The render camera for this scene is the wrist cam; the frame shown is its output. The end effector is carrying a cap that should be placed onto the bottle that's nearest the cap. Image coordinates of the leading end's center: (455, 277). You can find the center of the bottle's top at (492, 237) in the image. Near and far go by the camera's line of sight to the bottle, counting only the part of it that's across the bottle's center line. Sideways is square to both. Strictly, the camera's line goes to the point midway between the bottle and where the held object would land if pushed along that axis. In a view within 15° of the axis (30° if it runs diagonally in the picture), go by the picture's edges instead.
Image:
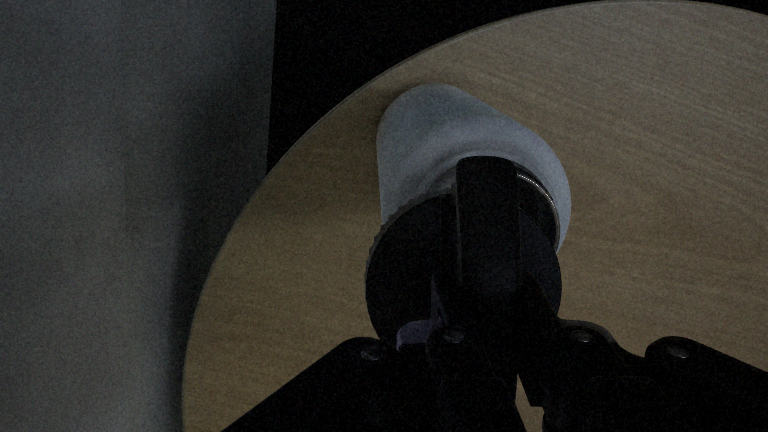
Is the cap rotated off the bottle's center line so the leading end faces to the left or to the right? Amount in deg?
5 deg left
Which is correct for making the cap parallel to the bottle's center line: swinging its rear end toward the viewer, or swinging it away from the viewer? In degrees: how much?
9 deg away
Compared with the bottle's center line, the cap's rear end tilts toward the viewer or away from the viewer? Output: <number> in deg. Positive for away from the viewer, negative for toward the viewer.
-9
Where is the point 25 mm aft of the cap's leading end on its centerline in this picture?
(466, 293)
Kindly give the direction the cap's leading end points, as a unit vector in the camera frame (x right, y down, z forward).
[-0.03, -0.11, 0.99]
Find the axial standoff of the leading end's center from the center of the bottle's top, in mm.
23.8
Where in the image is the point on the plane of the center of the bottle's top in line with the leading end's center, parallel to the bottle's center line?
(447, 254)
